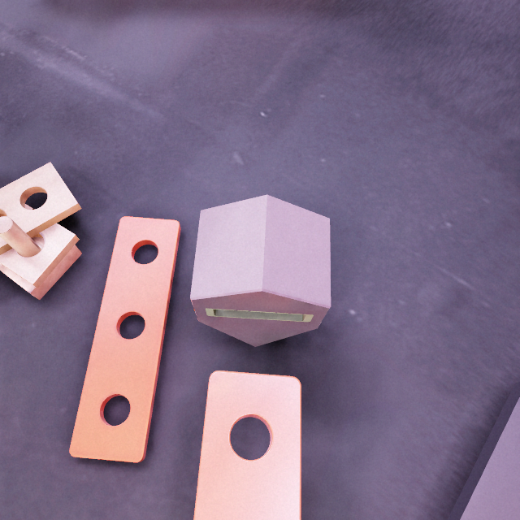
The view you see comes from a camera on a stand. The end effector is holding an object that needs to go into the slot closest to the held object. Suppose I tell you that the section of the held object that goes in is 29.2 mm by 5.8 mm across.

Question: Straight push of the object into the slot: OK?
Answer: Not yet. Tilt the object's back end 4° further from the camera, pivoting on its leading end. Turn it 3° anticlockwise, as seen from its back end. Shift the object 4 mm further from the camera. Then slide it straight in.
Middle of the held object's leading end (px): (255, 374)
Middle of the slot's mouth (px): (259, 315)
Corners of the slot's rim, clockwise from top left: (212, 309), (306, 314), (303, 321), (214, 315)
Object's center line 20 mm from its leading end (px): (251, 442)
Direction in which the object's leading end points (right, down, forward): [0.05, -0.89, 0.45]
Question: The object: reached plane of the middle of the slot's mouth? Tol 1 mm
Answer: No
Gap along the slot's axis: 21 mm
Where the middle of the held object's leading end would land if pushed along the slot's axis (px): (258, 312)
